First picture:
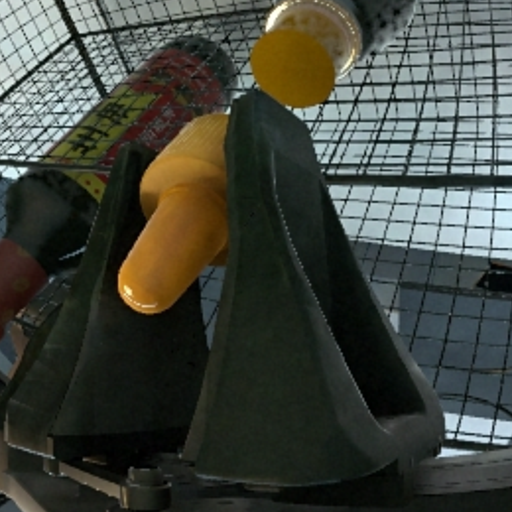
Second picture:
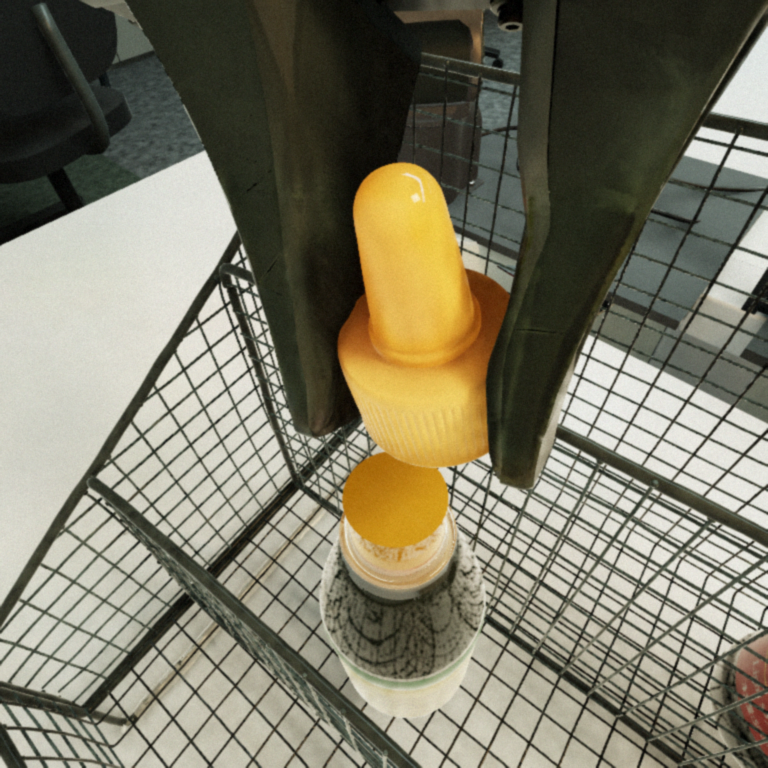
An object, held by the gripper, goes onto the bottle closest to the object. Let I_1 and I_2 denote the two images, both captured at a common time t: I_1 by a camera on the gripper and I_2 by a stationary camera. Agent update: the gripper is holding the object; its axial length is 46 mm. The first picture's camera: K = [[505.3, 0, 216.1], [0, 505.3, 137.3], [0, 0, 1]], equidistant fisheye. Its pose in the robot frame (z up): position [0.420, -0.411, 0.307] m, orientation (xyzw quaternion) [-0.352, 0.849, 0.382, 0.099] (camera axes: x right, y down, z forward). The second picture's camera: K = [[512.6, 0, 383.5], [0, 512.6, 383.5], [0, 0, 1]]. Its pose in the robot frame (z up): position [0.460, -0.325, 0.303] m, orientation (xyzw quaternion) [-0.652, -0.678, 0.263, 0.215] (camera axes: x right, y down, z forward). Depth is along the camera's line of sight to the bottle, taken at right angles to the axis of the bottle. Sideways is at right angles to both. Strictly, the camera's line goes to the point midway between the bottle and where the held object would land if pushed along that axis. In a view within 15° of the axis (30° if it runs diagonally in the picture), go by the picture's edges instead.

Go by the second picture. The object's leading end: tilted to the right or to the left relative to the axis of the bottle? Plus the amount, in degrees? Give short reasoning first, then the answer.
Leading end at [440, 395]
30 mm back along its center line: [413, 276]
If it were straight, that would be at [447, 266]
The difference has a component of 34.0 px to the left
At about 6.98 px/mm, that's 34.0 / 6.98 = 4.9 mm
Its back end leans asin(4.9 / 30) = 9° that way, so its leading end points to the right
Answer: 9° right
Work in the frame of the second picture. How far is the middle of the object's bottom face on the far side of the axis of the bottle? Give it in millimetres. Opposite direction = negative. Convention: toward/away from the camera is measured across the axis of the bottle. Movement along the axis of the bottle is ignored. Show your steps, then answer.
The second picture: leading end at [440, 395], bottle at [395, 495]
The first picture: leading end at [231, 169], bottle at [291, 70]
Let g be the gap along the axis, d the offset away from the second picture's camera, and s the offset to the right in the second picture
s ≈ 9.7 mm
In the second picture it looks 17.9 mm out along the axis: 0.46 g + 0.88 d - 0.08 s = 17.9
In the first picture it looks 1.5 mm across the axis (right is positive): 0.98 d - 0.18 s = 1.5
Solving: g = 34.3 mm, d = 3.3 mm
Answer: 3.3
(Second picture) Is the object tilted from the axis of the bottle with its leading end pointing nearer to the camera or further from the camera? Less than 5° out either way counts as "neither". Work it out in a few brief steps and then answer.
If it were straight, the object would be seen about 38° from end-on
It's seen about 35° from end-on
Its back end leans 38 - 35 = 3° nearer to the camera, so its leading end points further from the camera
Answer: neither
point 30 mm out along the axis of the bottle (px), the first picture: [250, 131]
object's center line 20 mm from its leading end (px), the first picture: [197, 217]
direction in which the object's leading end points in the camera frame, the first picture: [0.39, -0.46, 0.80]
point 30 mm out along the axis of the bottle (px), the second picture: [389, 422]
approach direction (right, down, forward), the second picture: [0.05, 0.64, 0.77]
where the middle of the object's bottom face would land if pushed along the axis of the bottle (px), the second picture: [435, 483]
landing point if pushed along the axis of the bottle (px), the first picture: [280, 96]
